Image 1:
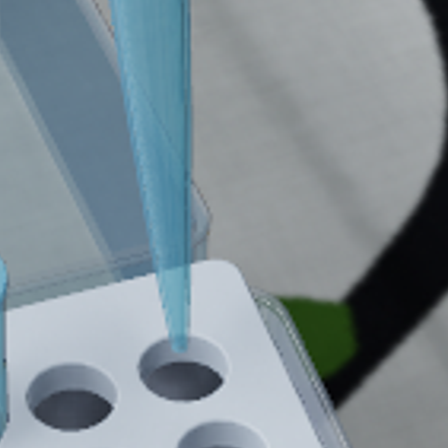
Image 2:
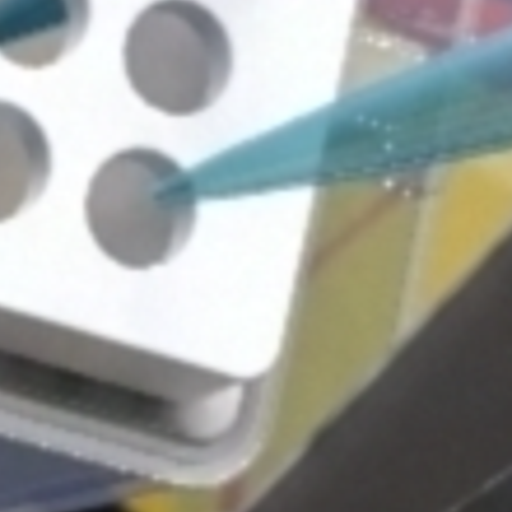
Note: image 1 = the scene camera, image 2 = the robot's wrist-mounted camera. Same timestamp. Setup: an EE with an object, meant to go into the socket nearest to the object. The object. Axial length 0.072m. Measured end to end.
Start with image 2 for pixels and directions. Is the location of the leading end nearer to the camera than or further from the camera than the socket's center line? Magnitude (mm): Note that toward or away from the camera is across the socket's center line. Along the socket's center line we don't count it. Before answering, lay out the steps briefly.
Image 2: leading end at (159, 195), socket at (141, 209)
Image 1: leading end at (180, 347), socket at (184, 367)
Let g be the gap along the axis, d the offset away from image 2's camera, and s the offset downward in image 2
s ≈ -0.4 mm
In image 2 it looks 1.4 mm out along the axis: 0.42 g + 0.91 d = 1.4
In image 1 it looks 1.7 mm out along the axis: 0.65 g + 0.42 d + 0.63 s = 1.7
Solving: g = 2.9 mm, d = 0.2 mm
Answer: Further, 0.2 mm
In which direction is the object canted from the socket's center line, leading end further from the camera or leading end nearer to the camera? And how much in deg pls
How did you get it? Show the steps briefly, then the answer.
Leading end at (159, 195)
30 mm back along its center line: (421, 116)
If it were straight, that would be at (361, 105)
The difference has a component of 53.2 px further from the camera
At about 15.03 px/mm, that's 53.2 / 15.03 = 3.5 mm
Its tail end leans asin(3.5 / 30) = 7° that way, so its leading end points nearer to the camera
Answer: Nearer, 7 deg
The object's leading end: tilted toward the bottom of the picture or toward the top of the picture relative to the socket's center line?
Up
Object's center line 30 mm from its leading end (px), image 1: (156, 80)
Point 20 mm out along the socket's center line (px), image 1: (183, 214)
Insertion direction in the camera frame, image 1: [0.04, 0.63, 0.78]
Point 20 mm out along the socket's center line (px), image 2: (269, 152)
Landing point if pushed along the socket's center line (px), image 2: (142, 203)
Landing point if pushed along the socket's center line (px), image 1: (180, 368)
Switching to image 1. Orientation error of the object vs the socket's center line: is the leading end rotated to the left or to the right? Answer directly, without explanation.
Right
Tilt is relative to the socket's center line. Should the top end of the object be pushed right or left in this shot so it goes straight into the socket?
Right.
